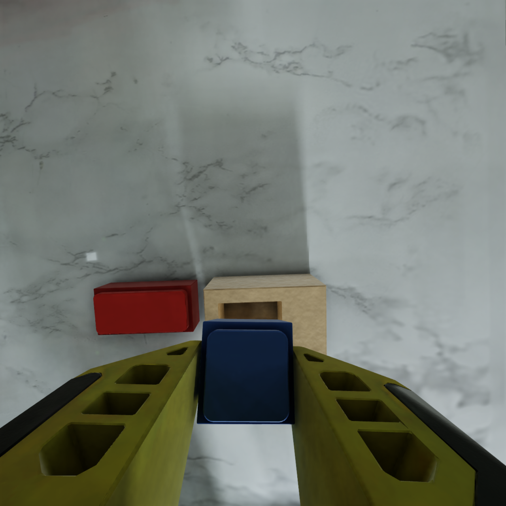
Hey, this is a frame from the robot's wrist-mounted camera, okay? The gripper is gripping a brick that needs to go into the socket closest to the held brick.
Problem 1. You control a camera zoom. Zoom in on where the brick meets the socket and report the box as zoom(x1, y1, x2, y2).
zoom(140, 226, 420, 506)
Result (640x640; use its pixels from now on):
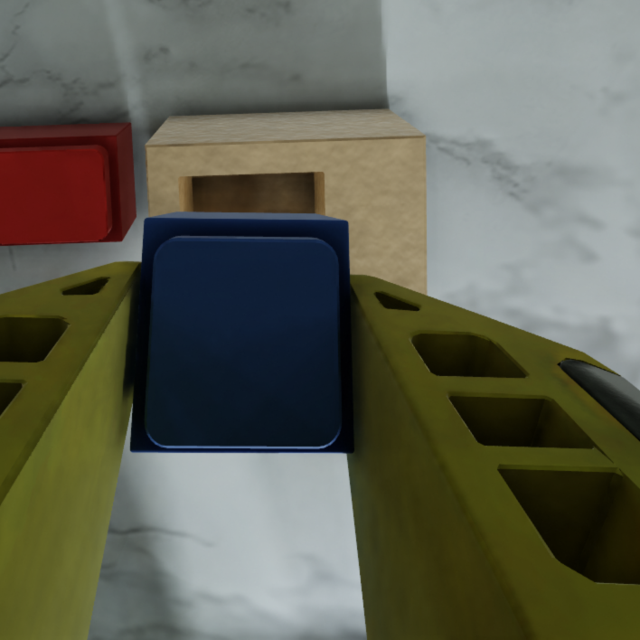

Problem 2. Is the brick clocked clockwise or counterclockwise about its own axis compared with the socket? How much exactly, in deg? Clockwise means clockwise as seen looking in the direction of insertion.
clockwise, 3°

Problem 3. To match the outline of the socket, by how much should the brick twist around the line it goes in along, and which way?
Anticlockwise, 3°.

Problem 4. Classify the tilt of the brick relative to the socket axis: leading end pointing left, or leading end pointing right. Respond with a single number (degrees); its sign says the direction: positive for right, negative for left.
-1

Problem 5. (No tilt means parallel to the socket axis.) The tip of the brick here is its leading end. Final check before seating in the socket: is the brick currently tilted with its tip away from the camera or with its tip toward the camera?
It is tilted with its tip 19° away from the camera.

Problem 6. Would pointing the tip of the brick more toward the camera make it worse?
No

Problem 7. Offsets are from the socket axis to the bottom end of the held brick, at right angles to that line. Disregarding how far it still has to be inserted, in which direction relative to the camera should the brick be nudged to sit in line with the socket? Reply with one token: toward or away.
toward

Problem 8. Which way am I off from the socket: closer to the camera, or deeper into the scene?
Deeper into the scene.

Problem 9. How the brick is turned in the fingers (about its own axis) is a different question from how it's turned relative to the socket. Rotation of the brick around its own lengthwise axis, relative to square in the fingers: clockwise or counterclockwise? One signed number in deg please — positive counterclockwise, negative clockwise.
1

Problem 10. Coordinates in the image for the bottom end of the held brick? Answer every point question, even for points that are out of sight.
[244, 288]

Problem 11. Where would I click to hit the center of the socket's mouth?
[253, 244]

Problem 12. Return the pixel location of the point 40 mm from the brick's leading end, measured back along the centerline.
[244, 333]

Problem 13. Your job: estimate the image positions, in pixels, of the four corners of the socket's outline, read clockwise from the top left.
[178, 176], [324, 171], [327, 311], [184, 316]

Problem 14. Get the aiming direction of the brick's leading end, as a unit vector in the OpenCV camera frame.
[-0.02, 0.24, 0.97]

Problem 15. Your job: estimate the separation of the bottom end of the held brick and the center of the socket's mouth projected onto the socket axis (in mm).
21 mm

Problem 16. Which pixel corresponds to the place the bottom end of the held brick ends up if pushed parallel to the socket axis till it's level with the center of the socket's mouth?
[246, 247]
